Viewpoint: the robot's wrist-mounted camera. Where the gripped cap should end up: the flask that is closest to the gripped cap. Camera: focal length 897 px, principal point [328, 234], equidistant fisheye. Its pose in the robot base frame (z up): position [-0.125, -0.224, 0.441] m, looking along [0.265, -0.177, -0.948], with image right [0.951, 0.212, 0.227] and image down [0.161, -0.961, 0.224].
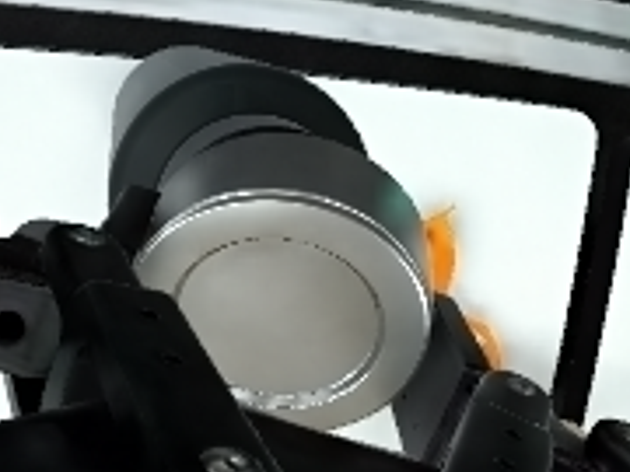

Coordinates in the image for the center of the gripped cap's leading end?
[285, 259]
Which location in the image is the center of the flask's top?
[268, 235]
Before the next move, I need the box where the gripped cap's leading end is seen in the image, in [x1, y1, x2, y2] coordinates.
[146, 130, 429, 366]
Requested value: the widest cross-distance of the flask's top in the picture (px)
218
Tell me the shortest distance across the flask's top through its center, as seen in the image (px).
208
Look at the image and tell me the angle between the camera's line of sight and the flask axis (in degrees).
16
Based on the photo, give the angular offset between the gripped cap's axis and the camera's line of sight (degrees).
35
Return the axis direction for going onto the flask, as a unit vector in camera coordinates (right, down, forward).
[-0.23, -0.22, 0.95]
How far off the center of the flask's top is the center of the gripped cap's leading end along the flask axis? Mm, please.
Unclear from this far: probably 10 to 31 mm. A closer look would help.
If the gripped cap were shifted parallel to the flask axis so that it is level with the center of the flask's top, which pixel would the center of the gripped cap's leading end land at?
[267, 234]
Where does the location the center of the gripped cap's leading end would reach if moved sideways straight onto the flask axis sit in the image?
[286, 260]
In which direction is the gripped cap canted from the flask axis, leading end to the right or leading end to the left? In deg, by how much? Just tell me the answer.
15° right
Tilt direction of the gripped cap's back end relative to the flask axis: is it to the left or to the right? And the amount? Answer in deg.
15° left
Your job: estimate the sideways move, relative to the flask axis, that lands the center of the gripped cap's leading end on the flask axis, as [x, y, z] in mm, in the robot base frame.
[0.2, -0.2, 0.0]
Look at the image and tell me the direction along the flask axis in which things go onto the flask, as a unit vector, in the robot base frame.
[0.00, 0.00, -1.00]
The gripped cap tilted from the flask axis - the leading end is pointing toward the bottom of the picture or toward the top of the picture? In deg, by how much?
20° up
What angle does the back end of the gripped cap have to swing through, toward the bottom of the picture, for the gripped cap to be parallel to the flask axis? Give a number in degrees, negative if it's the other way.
-20
